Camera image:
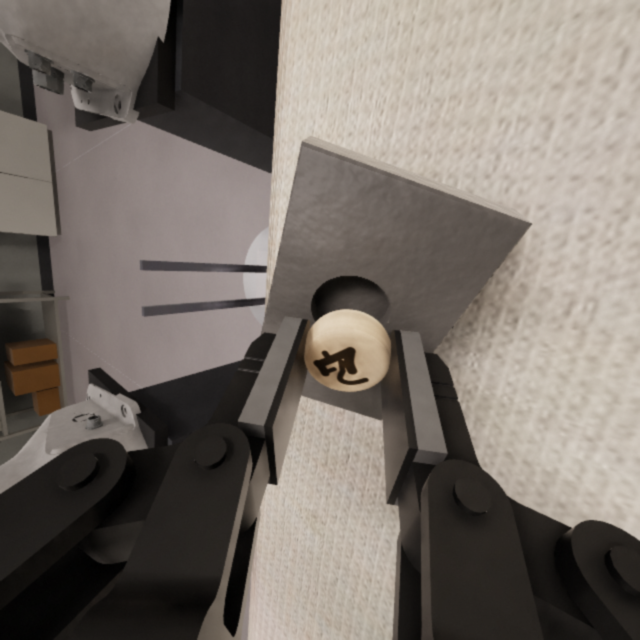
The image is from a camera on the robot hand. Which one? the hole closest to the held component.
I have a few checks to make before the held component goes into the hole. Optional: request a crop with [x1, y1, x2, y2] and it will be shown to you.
[270, 240, 420, 390]
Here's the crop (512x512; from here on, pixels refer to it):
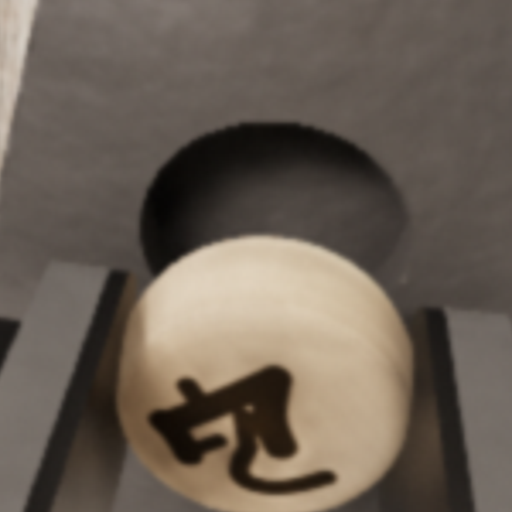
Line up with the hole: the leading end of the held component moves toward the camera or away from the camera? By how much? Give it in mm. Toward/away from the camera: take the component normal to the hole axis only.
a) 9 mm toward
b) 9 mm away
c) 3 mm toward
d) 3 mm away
c
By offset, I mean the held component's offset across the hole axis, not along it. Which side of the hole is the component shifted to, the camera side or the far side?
The far side, 3 mm.
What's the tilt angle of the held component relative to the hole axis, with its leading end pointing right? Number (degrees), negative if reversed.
-1
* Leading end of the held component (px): [266, 339]
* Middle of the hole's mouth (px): [272, 241]
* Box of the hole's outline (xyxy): [140, 122, 410, 343]
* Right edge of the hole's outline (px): [408, 258]
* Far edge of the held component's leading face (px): [254, 433]
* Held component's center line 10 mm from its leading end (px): [259, 417]
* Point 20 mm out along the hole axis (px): [253, 382]
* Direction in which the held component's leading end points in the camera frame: [0.13, -0.58, 0.80]
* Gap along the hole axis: 12 mm
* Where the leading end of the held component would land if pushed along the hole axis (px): [276, 263]
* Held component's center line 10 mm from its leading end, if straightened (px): [257, 419]
